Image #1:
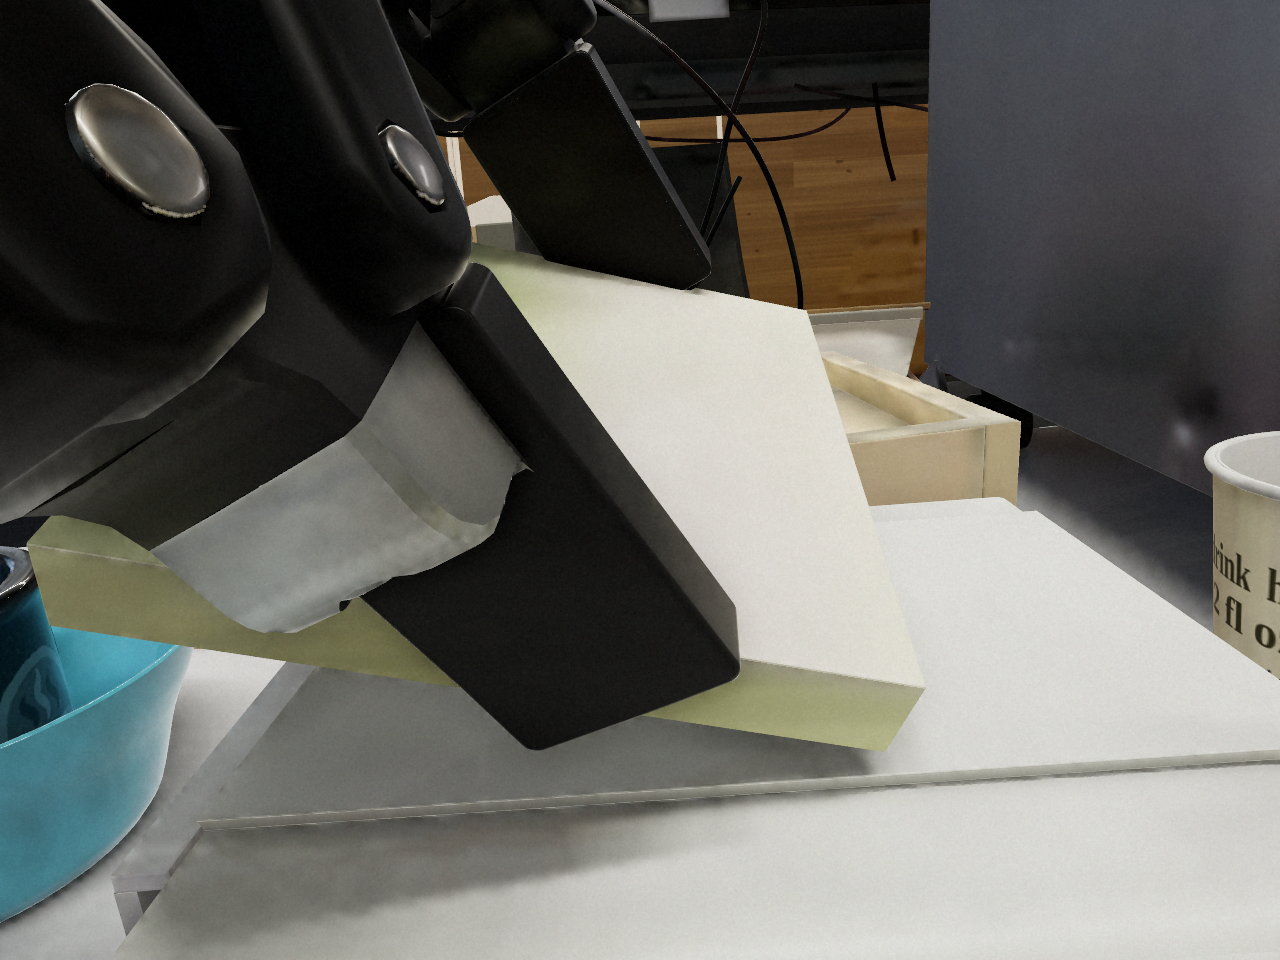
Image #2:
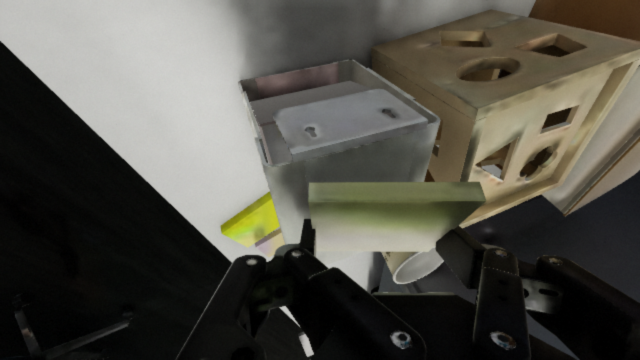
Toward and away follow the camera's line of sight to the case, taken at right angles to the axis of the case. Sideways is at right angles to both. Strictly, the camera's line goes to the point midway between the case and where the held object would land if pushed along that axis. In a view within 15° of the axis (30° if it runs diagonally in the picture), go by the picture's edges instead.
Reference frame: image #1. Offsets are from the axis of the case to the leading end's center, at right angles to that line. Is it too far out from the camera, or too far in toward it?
Too far in toward the camera, 3.6 mm.

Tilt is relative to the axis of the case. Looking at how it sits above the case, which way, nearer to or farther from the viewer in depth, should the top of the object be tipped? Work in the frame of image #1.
Away from the viewer

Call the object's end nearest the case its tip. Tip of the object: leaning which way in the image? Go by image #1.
Left

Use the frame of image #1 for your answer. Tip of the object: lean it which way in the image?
Right

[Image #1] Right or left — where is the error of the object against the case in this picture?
Left
